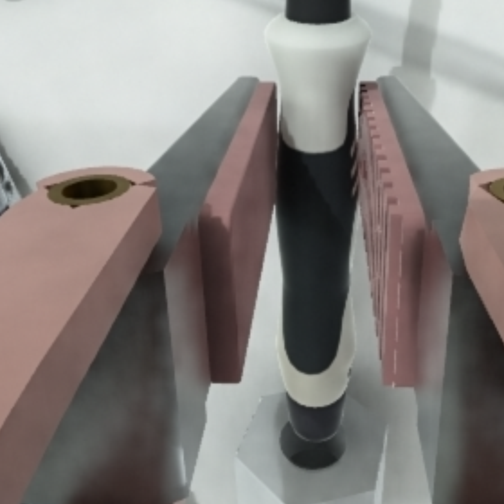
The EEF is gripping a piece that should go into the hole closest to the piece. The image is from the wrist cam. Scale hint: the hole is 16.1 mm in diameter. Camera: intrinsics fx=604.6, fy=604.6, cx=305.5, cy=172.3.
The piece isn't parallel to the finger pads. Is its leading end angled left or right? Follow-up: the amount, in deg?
0 deg

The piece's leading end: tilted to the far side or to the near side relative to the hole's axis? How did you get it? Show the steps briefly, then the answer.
If it were straight, the piece would be seen about 41° from end-on
It's seen about 38° from end-on
Its rear end leans 41 - 38 = 3° to the near side, so its leading end points to the far side
Answer: far side

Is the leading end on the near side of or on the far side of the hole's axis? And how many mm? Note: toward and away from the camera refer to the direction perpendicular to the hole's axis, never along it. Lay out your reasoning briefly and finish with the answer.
Leading end at (315, 426), hole at (313, 439)
Gap along the axis ≈ 4.8 mm
Pushed straight in, it lands at (315, 441)
Its miss has a component of 1.8 px to the near side
Scale that way ≈ 3.6 px/mm
Offset = 1.8 / 3.6 = 0.5 mm
Answer: near side, 0.5 mm
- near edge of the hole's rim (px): (313, 469)
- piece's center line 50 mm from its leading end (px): (316, 250)
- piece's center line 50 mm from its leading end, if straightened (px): (316, 241)
